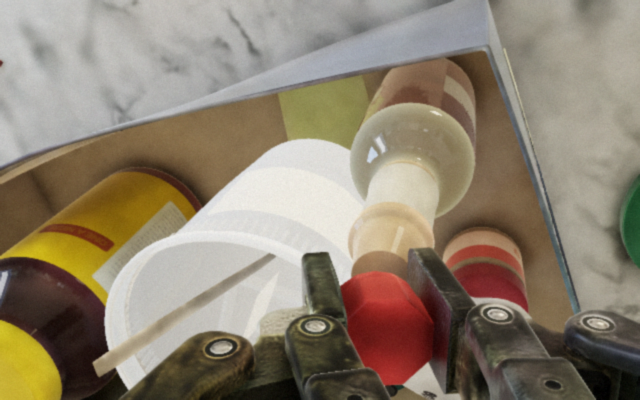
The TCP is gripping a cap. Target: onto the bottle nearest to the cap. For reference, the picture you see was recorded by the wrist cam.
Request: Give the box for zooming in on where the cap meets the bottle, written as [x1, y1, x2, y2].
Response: [320, 210, 470, 360]
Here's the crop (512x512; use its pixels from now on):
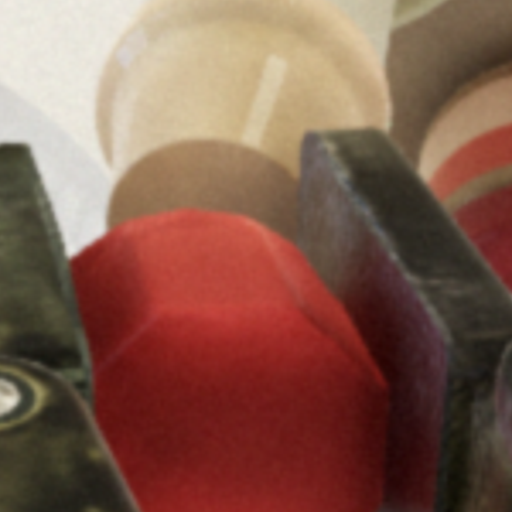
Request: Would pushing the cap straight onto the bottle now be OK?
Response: No. Swing the cap's back end 17.5° left and 10.1° away from the camera, pivoting on its leading end. Then guide it straight on.
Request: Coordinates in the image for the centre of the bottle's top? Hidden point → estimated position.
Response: (211, 232)
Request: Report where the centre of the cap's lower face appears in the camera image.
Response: (182, 353)
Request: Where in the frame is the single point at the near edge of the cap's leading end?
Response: (209, 207)
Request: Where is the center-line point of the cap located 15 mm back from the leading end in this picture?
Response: (223, 460)
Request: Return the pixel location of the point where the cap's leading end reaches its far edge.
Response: (156, 492)
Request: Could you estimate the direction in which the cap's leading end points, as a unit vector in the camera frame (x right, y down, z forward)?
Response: [-0.11, -0.32, 0.94]
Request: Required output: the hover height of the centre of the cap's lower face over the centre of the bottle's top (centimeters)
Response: 1.6 cm
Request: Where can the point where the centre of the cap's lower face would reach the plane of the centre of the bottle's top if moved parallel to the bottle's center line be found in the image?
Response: (210, 238)
